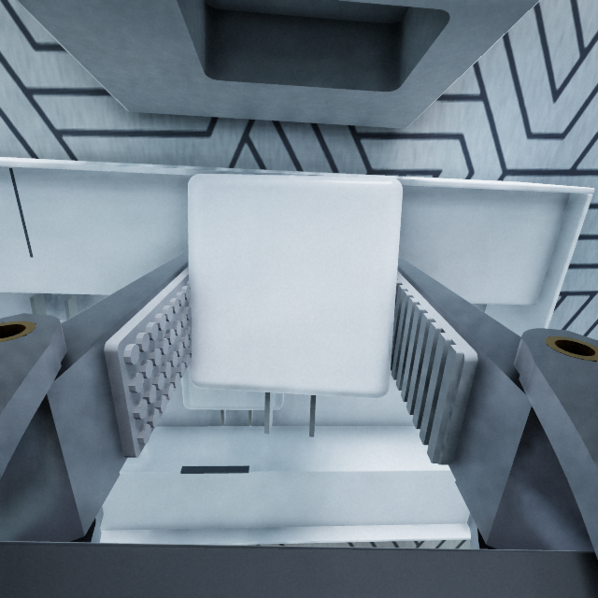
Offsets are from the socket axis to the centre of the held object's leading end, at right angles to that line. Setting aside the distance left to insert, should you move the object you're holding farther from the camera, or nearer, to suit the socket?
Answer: Nearer

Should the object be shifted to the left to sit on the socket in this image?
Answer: No
